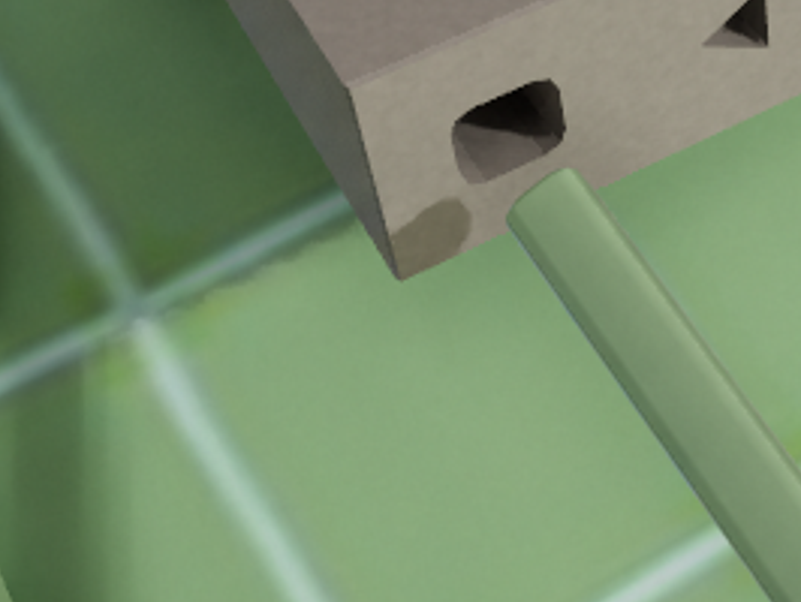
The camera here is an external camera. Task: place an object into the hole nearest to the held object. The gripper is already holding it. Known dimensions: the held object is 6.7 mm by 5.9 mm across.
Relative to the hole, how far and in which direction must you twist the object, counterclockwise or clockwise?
Twist it 21° clockwise.
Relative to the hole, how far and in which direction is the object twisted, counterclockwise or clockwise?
It's twisted 21° counterclockwise.
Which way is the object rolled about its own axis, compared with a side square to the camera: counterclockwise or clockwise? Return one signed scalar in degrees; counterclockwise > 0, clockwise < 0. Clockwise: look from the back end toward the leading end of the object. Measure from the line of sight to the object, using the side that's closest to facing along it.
4
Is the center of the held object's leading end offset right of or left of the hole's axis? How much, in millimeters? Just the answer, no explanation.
0.7 mm left
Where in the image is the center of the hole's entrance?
[509, 132]
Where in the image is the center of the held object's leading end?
[545, 200]
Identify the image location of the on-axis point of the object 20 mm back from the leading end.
[674, 379]
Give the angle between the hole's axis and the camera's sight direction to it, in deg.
49
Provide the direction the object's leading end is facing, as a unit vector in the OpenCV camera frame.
[-0.54, -0.56, 0.63]
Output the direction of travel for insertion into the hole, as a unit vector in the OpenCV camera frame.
[-0.53, -0.57, 0.62]
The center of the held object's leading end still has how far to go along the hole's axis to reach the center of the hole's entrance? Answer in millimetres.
7.8 mm
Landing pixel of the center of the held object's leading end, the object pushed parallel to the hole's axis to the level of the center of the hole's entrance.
[501, 137]
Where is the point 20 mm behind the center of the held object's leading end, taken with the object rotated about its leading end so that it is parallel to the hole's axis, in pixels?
[673, 382]
